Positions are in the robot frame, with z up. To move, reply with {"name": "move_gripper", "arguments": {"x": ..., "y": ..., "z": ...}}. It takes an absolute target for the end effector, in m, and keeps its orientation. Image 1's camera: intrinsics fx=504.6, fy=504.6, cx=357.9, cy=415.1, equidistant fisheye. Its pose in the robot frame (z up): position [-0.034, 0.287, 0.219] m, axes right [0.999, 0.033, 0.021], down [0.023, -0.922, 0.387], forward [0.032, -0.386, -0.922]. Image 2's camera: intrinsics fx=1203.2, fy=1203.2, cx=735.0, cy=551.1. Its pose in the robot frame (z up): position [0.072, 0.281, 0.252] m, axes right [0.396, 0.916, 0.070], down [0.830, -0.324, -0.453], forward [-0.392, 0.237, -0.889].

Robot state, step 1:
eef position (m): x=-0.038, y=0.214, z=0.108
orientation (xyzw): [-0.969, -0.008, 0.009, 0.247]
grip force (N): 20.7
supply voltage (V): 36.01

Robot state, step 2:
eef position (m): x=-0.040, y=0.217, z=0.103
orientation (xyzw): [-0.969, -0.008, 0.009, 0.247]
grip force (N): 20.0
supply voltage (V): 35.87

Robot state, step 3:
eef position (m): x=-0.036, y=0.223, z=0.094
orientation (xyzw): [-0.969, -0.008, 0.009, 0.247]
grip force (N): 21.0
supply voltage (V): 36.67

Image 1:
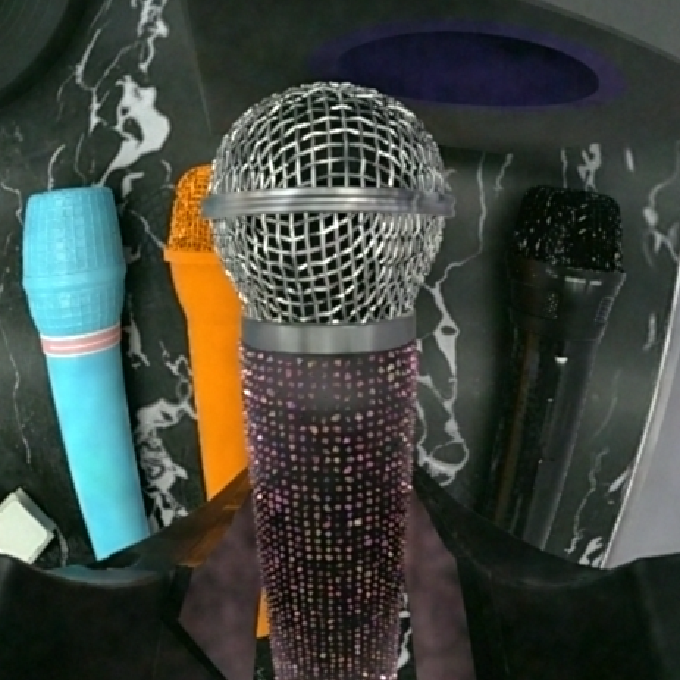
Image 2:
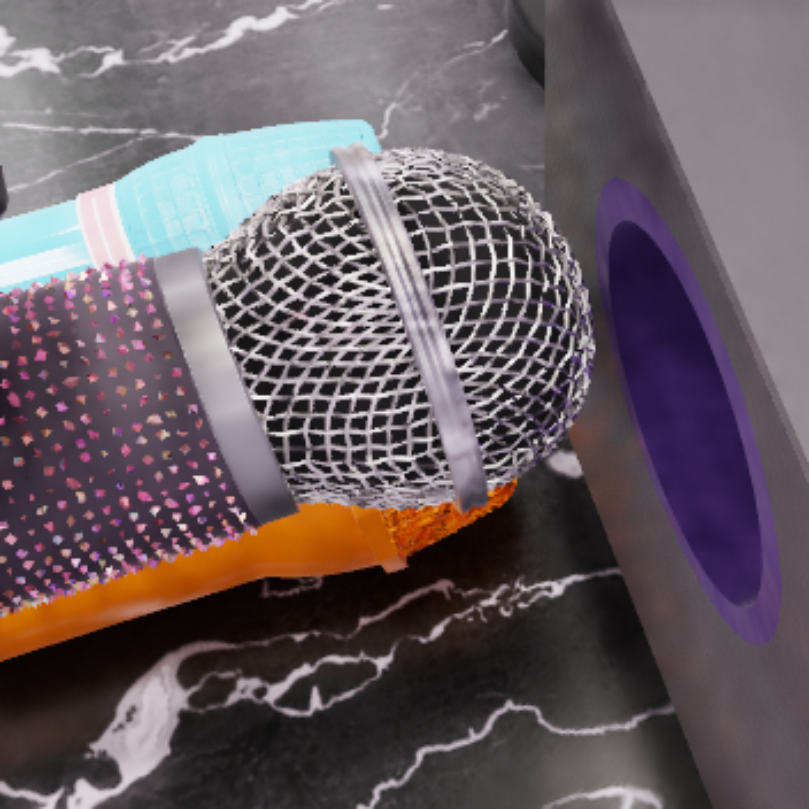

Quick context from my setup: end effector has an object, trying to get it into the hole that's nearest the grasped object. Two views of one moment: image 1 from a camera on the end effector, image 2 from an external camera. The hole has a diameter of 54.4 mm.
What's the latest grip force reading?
21.0 N
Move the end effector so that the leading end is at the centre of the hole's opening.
{"name": "move_gripper", "arguments": {"x": -0.008, "y": 0.227, "z": 0.096}}
